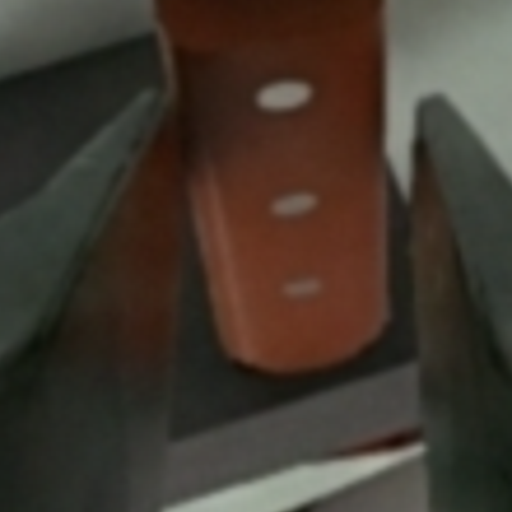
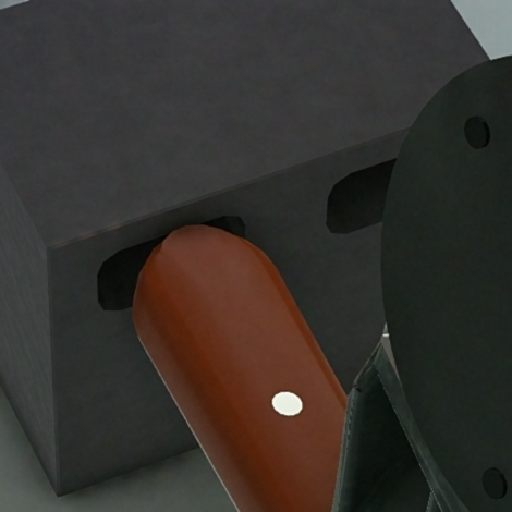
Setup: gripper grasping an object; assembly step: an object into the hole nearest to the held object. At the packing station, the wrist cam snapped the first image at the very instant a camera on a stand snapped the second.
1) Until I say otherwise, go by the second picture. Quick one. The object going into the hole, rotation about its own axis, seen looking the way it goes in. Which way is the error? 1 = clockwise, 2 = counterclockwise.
1

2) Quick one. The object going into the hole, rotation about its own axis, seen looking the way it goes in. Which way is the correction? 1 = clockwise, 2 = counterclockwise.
2

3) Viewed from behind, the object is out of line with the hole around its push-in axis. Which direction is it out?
Clockwise

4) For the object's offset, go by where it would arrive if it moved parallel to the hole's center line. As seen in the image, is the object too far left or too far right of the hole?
Too far right

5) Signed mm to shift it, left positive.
2.2 mm

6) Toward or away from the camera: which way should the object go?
Away from the camera

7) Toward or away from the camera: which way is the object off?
Toward the camera

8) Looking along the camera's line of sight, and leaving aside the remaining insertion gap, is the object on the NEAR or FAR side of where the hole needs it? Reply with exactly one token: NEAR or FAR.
NEAR
